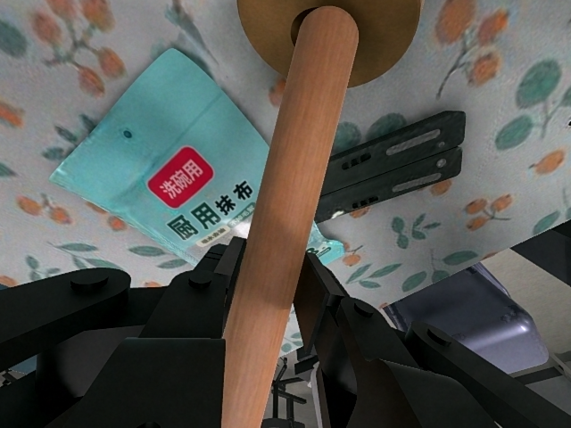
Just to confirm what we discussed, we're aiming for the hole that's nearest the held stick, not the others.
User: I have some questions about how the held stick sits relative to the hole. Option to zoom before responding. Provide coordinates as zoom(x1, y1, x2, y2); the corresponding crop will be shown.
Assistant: zoom(170, 0, 460, 290)
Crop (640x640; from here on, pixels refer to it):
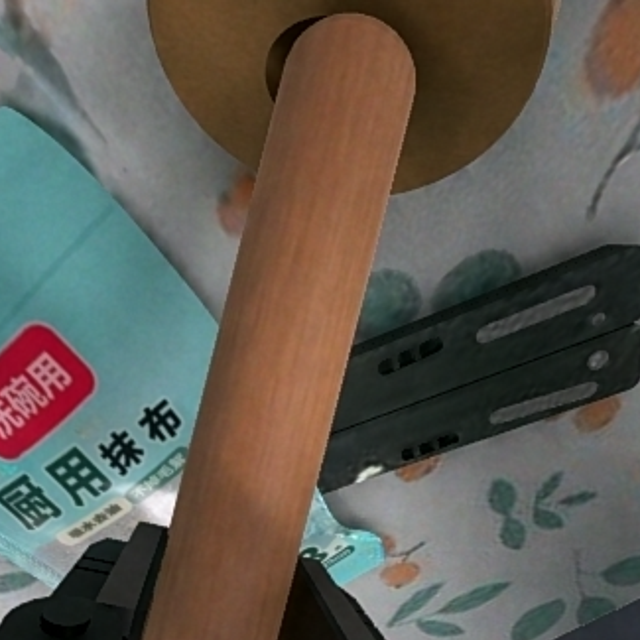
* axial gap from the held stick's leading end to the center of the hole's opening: 2.3 mm
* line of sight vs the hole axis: 52 degrees
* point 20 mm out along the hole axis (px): (309, 184)
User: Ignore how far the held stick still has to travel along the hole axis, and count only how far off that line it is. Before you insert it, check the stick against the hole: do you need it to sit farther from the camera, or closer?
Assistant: Farther
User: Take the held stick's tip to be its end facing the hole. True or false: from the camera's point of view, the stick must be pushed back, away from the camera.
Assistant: True
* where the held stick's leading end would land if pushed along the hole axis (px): (353, 63)
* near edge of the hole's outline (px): (346, 18)
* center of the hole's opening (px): (331, 86)
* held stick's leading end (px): (350, 76)
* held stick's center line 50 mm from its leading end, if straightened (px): (291, 329)
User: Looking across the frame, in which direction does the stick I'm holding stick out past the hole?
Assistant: To the right.
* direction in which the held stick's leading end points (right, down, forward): [0.24, -0.97, -0.04]
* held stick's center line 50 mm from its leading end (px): (288, 324)
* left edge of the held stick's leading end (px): (289, 60)
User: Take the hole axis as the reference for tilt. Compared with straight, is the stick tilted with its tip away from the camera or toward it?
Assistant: It's tilted with its tip away from the camera.
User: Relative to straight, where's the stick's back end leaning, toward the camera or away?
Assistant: It's leaning toward the camera.
